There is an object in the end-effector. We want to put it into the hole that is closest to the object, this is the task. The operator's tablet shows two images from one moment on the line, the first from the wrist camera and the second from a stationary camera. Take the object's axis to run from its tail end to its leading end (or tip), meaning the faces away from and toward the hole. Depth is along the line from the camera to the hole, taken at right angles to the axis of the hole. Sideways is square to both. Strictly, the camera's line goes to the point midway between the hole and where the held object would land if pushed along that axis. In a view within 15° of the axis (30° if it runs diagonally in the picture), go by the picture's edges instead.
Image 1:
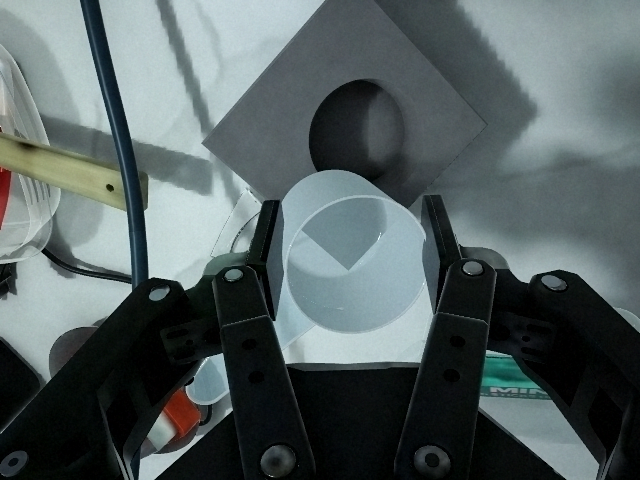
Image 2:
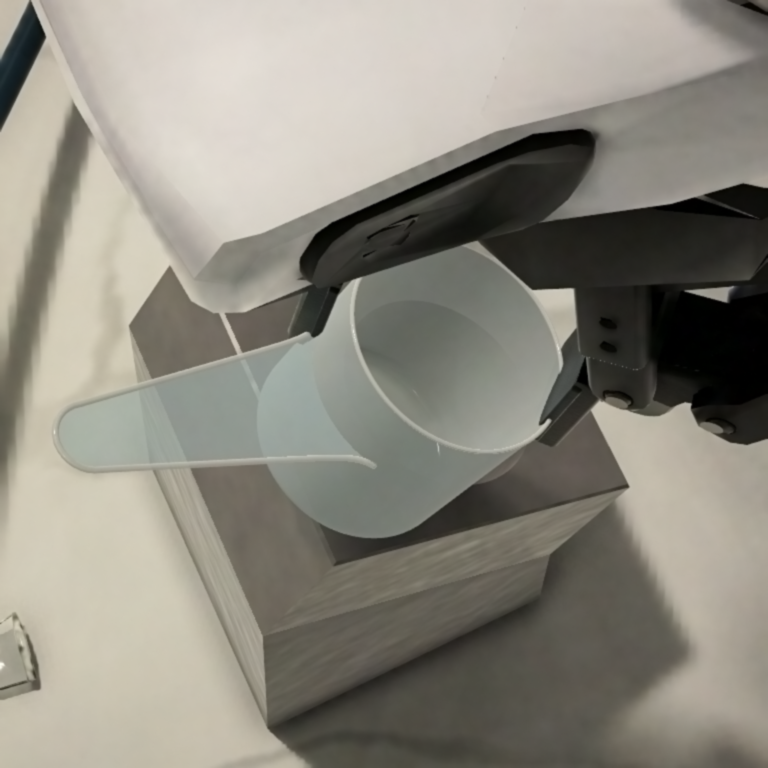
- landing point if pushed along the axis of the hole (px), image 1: (328, 219)
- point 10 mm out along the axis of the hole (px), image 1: (372, 142)
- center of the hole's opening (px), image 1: (367, 140)
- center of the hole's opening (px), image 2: (439, 390)
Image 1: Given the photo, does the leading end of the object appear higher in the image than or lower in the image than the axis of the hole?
lower
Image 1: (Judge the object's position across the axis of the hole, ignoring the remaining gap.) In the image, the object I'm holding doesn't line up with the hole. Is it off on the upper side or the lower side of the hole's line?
lower
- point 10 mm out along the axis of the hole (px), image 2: (459, 368)
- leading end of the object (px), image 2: (349, 443)
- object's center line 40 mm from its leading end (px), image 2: (441, 358)
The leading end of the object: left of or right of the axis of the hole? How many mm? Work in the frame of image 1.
left, 15.7 mm
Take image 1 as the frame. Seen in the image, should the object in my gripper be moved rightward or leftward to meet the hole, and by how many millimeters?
Rightward, 15.7 mm
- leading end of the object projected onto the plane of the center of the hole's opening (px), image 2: (333, 460)
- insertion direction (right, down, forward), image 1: [-0.13, -0.29, 0.95]
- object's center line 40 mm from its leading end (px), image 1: (353, 259)
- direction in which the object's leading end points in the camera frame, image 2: [-0.46, 0.44, 0.77]
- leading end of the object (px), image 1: (331, 223)
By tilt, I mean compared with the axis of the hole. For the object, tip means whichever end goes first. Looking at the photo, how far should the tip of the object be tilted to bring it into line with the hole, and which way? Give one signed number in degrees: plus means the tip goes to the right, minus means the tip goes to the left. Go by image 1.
2°
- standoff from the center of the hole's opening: 7.8 mm
